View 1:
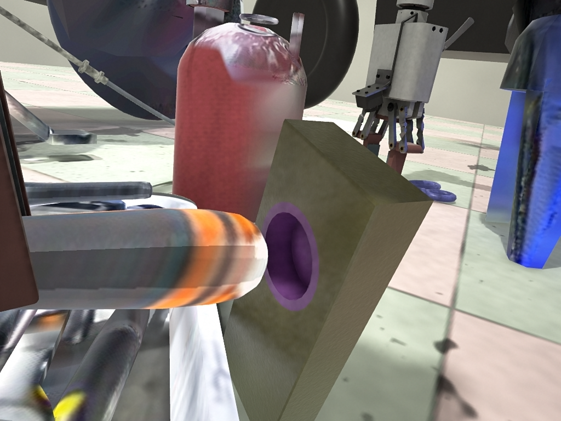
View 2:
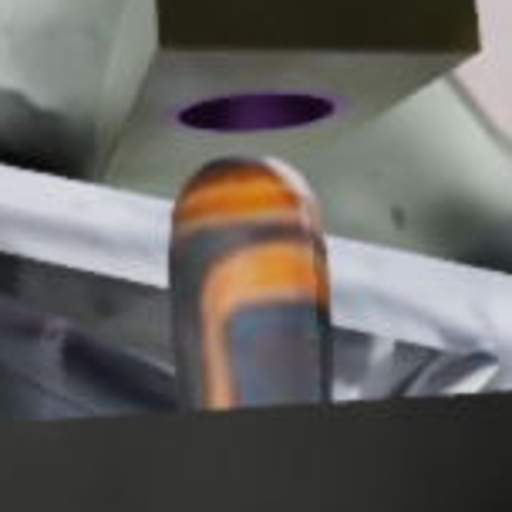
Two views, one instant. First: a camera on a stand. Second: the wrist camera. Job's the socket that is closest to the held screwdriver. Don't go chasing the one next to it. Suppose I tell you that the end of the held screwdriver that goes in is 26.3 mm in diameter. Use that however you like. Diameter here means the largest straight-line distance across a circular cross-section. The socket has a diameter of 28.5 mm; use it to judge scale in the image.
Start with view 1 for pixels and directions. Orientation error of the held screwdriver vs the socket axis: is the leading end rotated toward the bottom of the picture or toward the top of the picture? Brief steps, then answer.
Leading end at (259, 254)
50 mm back along its center line: (88, 259)
If it were straight, that would be at (87, 277)
The difference has a component of 17.3 px toward the top of the picture
At about 3.95 px/mm, that's 17.3 / 3.95 = 4.4 mm
Its back end leans asin(4.4 / 50) = 5° that way, so its leading end points toward the bottom of the picture
Answer: Down

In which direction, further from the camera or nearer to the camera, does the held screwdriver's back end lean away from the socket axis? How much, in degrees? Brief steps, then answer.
If it were straight, the held screwdriver would be seen about 62° from end-on
It's seen about 60° from end-on
Its back end leans 62 - 60 = 2° nearer to the camera, so its leading end points further from the camera
Answer: 2° nearer

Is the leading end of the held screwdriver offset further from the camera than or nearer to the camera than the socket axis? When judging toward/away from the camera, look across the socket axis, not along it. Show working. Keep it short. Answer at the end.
View 1: leading end at (259, 254), socket at (286, 256)
View 2: leading end at (242, 160), socket at (256, 114)
Let g be the gap along the axis, d the offset away from view 1's camera, and s the offset downward in view 1
s ≈ -1.5 mm
In view 1 it looks 8.5 mm out along the axis: 0.85 g + 0.52 d = 8.5
In view 2 it looks -3.1 mm across the axis (right is positive): -0.87 d + 0.49 s = -3.1
Solving: g = 8.3 mm, d = 2.7 mm
Answer: Further
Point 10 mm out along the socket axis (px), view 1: (259, 259)
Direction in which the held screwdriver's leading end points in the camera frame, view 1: [0.83, 0.03, 0.55]
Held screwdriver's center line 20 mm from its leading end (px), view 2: (248, 271)
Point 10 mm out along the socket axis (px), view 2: (259, 168)
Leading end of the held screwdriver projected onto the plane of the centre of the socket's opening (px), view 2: (239, 115)
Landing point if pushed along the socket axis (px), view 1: (281, 251)

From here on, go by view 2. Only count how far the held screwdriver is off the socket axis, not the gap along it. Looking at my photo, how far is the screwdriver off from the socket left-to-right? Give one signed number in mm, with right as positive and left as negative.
-3.1 mm

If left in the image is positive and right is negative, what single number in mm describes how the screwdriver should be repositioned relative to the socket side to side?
-3.1 mm

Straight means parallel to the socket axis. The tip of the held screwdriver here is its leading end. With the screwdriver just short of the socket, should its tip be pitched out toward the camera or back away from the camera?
Out toward the camera

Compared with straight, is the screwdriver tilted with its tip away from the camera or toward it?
It's tilted with its tip away from the camera.
